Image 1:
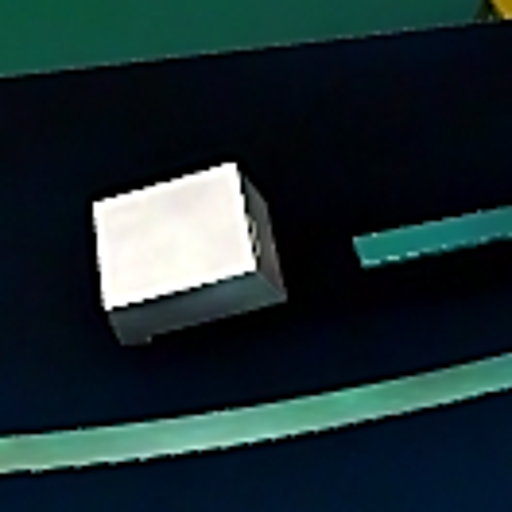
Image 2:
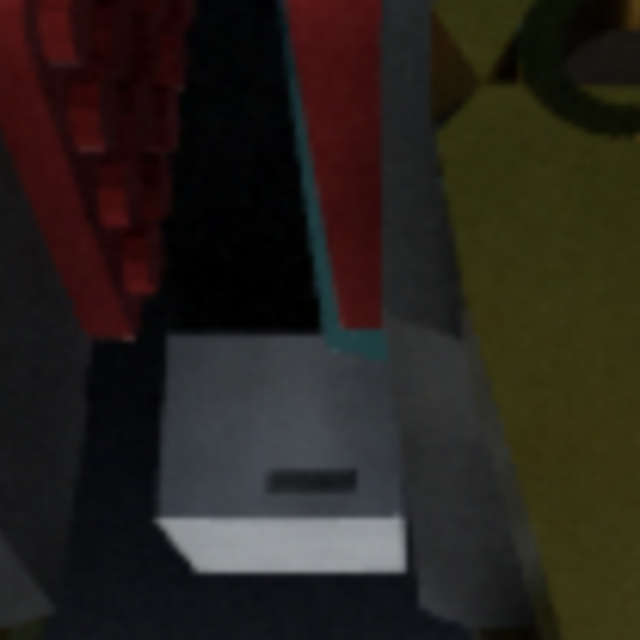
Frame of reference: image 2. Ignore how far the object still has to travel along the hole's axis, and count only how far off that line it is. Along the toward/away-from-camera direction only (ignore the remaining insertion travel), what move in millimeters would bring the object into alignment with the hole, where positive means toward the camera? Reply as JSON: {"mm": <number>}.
{"mm": 7.6}

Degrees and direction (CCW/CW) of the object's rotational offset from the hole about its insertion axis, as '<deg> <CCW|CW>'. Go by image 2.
18.9 CW

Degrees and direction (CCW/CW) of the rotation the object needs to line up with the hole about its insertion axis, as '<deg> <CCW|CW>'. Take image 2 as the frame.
18.9 CCW

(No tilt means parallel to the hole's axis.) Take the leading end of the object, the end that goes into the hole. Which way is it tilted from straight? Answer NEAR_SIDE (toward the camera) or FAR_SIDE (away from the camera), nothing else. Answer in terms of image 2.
NEAR_SIDE

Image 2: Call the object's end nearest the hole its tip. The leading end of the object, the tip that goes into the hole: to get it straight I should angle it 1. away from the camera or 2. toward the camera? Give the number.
1

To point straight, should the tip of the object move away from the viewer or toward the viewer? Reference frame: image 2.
away

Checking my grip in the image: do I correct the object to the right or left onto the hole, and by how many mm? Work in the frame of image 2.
Left, 7.7 mm

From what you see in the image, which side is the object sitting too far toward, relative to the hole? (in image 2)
The right

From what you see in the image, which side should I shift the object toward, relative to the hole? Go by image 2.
The left
